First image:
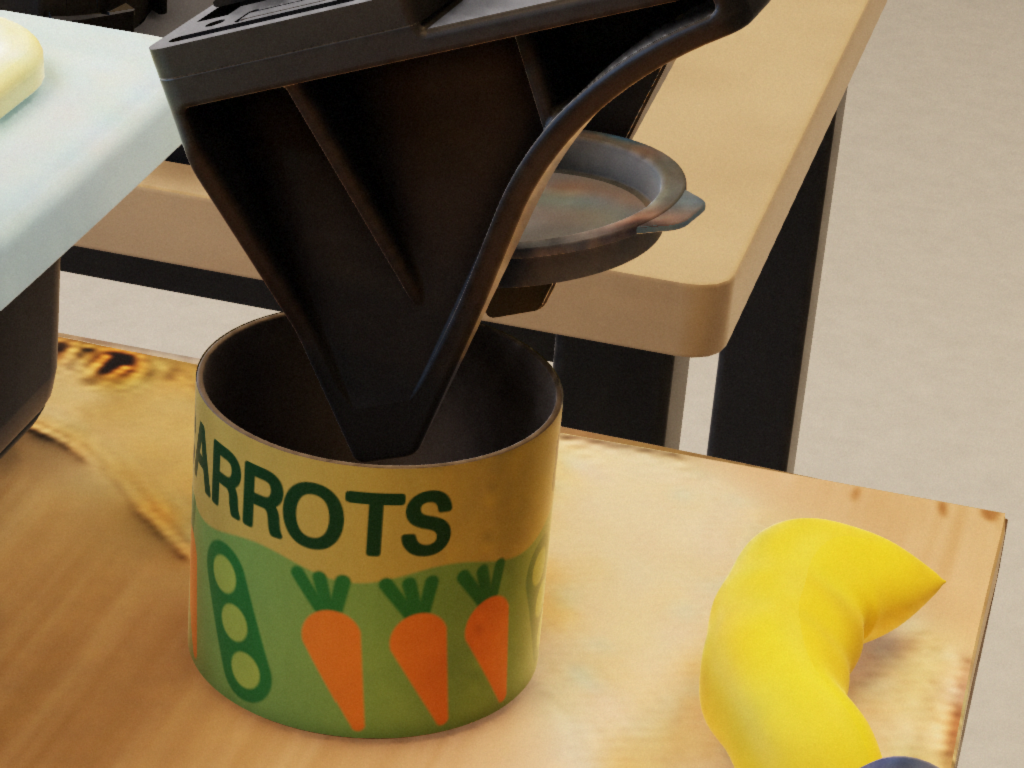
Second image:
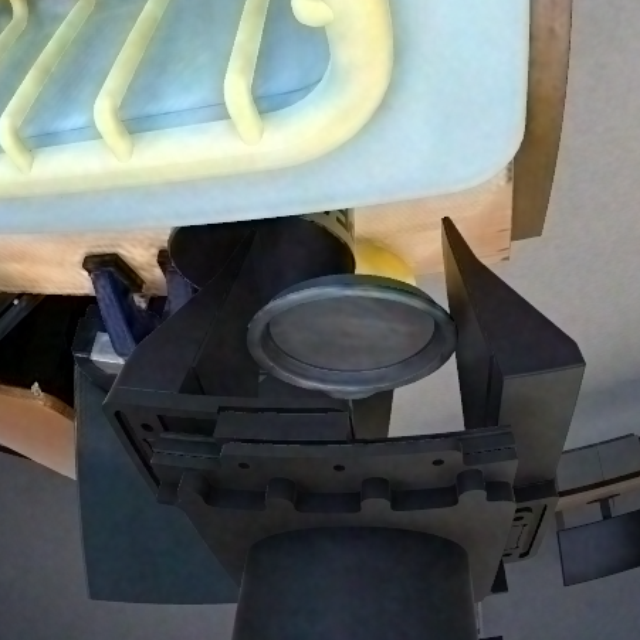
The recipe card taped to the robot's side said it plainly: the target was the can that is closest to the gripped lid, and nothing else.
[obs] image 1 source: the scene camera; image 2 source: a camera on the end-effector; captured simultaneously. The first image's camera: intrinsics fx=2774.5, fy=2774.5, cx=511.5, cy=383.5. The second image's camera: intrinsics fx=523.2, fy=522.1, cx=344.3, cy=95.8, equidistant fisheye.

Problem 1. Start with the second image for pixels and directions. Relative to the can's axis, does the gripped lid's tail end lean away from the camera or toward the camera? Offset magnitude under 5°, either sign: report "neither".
Toward
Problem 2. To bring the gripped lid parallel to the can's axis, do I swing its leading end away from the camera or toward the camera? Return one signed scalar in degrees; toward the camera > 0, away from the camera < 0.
7
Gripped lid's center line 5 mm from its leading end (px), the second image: x=352, y=340
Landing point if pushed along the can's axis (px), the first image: x=493, y=329
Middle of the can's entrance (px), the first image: x=380, y=381
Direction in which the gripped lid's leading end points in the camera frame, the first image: [0.04, 0.91, 0.40]
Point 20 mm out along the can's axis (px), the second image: x=255, y=316
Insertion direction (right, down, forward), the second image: [-0.01, -0.63, 0.78]
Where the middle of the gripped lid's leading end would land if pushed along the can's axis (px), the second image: x=351, y=276
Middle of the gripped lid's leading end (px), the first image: x=501, y=229
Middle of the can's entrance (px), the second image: x=260, y=265
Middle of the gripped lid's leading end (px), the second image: x=352, y=327
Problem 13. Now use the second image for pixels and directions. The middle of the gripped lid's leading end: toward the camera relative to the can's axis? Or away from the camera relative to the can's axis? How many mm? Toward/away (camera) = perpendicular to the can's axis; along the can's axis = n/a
4.5 mm away
